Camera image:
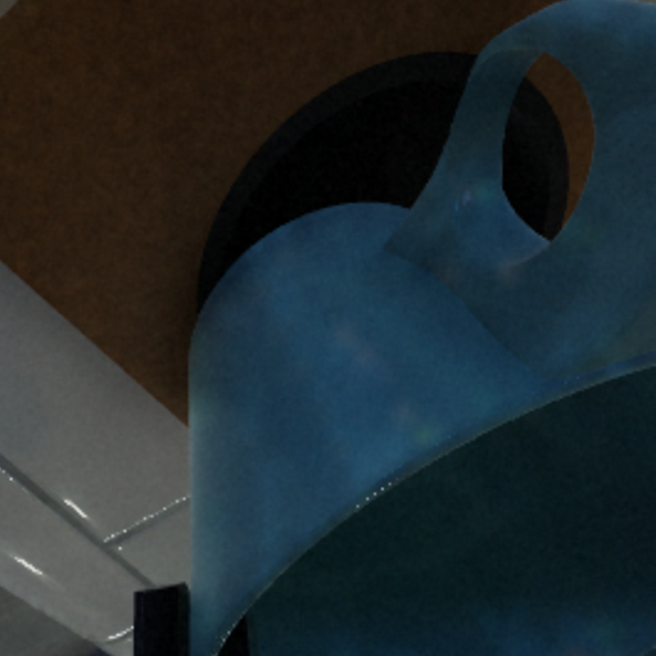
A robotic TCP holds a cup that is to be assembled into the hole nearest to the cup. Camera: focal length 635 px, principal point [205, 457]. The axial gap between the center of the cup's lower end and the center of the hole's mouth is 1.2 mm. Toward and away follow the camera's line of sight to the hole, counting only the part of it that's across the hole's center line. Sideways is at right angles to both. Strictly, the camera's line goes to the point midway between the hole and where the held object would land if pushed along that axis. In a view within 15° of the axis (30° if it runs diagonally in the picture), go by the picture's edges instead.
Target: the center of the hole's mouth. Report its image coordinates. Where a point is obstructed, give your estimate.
[384, 276]

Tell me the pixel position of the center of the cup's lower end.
[322, 337]

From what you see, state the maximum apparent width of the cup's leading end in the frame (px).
289 px

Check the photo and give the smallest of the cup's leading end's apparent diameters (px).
207 px

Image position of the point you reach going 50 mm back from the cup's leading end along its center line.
[438, 506]

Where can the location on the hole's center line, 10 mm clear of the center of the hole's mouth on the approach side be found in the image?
[406, 300]

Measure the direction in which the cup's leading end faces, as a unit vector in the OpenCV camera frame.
[-0.26, -0.69, 0.68]

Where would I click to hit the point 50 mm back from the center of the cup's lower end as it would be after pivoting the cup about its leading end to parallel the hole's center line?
[436, 504]

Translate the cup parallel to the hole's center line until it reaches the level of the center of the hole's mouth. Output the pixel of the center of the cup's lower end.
[320, 334]
